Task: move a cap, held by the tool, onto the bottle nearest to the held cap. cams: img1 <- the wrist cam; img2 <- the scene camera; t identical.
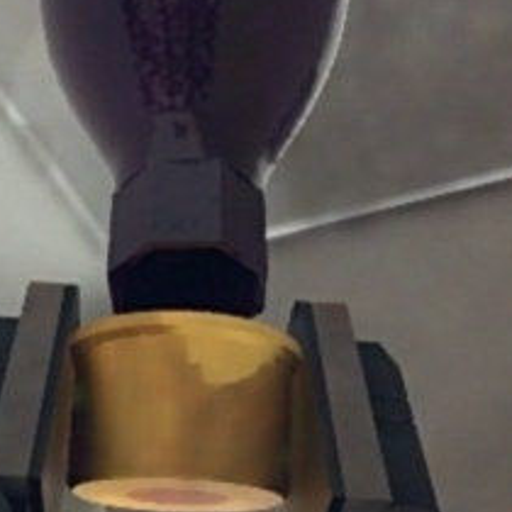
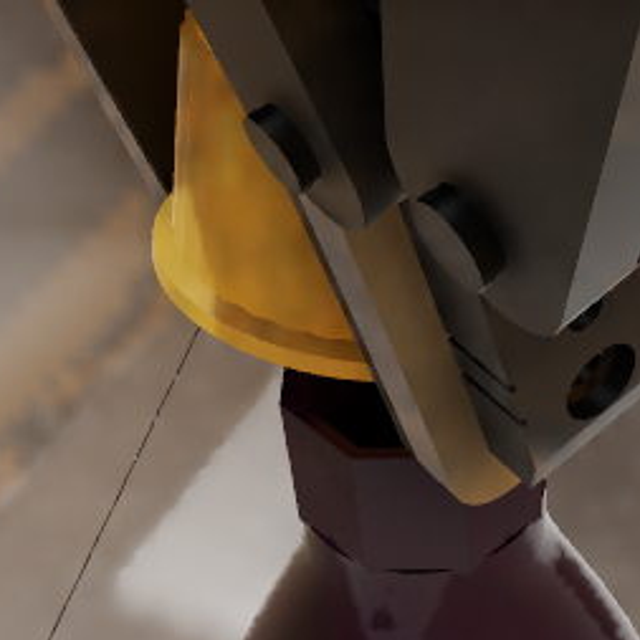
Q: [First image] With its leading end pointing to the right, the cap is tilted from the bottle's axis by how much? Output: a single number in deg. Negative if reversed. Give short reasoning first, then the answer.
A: Leading end at x=183, y=356
10 mm back along its center line: x=180, y=425
If it were straight, that would be at x=182, y=418
The difference has a component of 1.8 px to the left
At about 7.38 px/mm, that's 1.8 / 7.38 = 0.2 mm
Its back end leans asin(0.2 / 10) = 1° that way, so its leading end points to the right
Answer: 1
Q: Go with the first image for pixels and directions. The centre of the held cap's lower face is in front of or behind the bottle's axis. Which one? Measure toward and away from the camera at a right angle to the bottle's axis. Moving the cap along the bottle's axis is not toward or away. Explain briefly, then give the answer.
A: The first image: leading end at x=183, y=356, bottle at x=187, y=293
The second image: leading end at x=352, y=265, bottle at x=412, y=364
Let g be the gap along the axis, d the offset away from the first image's camera, and s the offset to the right in the first image
s ≈ -0.5 mm
In the first image it looks 8.7 mm out along the axis: 0.79 g + 0.61 d = 8.7
In the second image it looks -4.4 mm across the axis (right is positive): 0.79 d - 0.61 s = -4.4
Solving: g = 15.6 mm, d = -6.0 mm
Answer: In front
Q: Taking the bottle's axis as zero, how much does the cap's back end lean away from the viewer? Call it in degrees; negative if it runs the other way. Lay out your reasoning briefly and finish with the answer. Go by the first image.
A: If it were straight, the cap would be seen about 57° from end-on
It's seen about 71° from end-on
Its back end leans 71 - 57 = 14° away from the viewer, so its leading end points toward the viewer
Answer: 14
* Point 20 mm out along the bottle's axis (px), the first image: x=185, y=404
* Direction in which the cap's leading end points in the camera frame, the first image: [0.05, -0.97, 0.25]
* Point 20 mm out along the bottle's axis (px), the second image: x=398, y=188
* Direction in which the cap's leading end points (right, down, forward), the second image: [-0.16, 0.74, 0.66]
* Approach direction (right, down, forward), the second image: [0.03, 0.64, 0.77]
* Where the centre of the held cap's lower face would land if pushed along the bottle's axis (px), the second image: x=366, y=397
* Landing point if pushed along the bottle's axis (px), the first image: x=185, y=268
